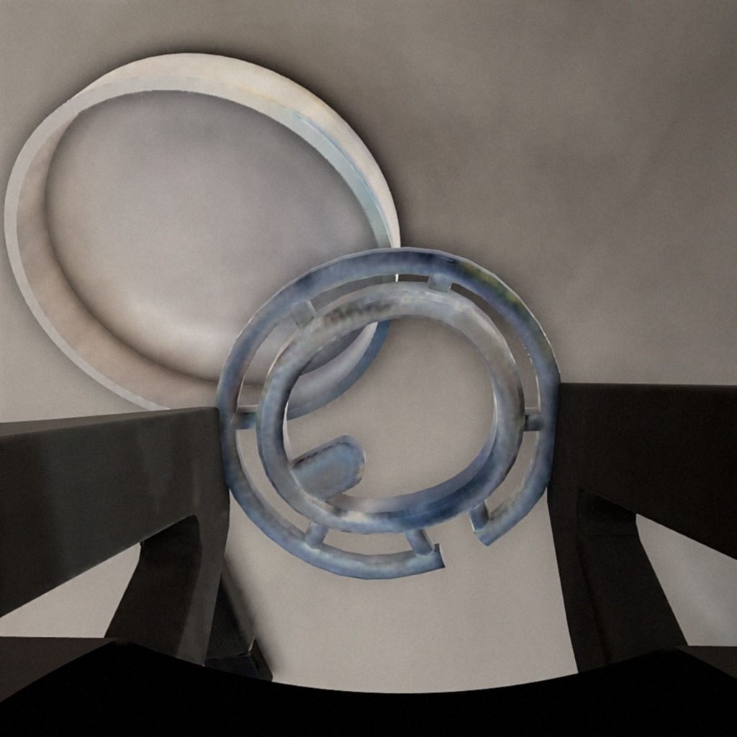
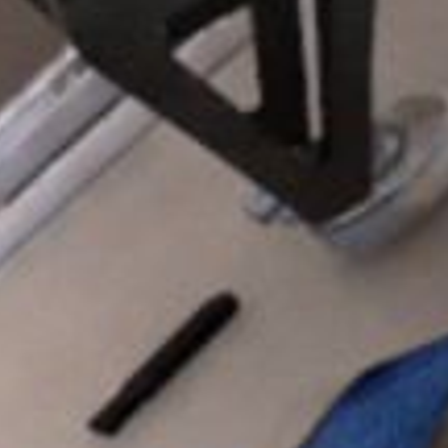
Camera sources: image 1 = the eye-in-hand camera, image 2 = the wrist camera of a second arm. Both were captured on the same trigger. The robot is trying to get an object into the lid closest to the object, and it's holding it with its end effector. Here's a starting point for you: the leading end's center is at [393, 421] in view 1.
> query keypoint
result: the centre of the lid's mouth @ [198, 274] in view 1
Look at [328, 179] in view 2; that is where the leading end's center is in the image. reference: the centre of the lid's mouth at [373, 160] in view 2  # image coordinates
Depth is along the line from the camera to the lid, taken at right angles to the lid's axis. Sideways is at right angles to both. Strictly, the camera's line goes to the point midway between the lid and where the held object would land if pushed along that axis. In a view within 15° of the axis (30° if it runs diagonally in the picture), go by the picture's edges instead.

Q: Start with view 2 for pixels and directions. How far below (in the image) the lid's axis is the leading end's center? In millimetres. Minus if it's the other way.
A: 10.3
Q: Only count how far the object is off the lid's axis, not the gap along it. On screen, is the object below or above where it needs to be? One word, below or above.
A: below
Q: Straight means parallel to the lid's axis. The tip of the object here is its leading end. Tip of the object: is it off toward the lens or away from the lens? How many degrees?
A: Away from the lens, 5.7°
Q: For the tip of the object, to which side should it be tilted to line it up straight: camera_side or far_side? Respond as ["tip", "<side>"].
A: ["tip", "camera_side"]
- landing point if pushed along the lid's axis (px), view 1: [404, 353]
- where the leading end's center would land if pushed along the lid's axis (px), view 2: [366, 216]
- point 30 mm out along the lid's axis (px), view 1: [107, 438]
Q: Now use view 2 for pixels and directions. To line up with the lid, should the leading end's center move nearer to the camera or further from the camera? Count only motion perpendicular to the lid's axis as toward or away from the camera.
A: further
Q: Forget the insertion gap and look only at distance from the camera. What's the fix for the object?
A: Move it away from the camera.
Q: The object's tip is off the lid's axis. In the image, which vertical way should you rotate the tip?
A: Up
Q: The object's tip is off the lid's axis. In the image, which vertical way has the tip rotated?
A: Down
